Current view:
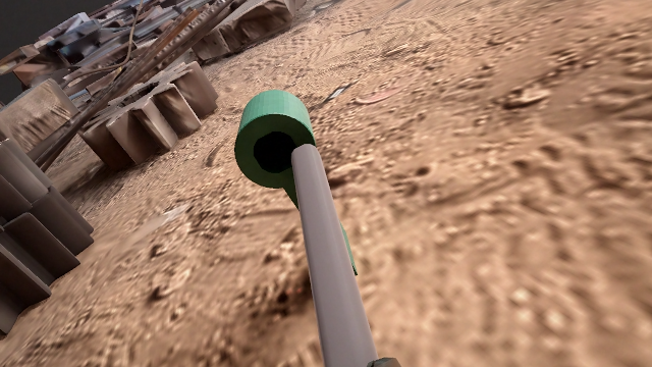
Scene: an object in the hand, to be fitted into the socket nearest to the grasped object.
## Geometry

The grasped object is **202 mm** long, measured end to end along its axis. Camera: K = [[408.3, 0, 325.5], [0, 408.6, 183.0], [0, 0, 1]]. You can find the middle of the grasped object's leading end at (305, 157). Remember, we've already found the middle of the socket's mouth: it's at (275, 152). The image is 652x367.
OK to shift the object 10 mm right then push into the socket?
Not yet. That move goes the wrong way. Swing the object's rear end 5.6 degrees closer to the camera, pivoting on its leading end. Shift the object 10 mm left. Then guide it straight in.
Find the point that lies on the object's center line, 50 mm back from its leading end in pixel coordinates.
(327, 257)
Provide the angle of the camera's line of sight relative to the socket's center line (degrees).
22.2 degrees
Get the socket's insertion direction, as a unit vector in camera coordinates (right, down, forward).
[-0.11, -0.44, 0.89]
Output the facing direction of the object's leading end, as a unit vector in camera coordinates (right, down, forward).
[-0.15, -0.53, 0.84]
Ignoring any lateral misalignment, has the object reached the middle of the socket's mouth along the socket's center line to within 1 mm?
No
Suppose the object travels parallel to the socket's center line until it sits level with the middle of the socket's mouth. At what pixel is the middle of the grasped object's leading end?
(304, 147)
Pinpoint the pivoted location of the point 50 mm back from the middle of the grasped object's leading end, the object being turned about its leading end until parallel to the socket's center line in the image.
(320, 241)
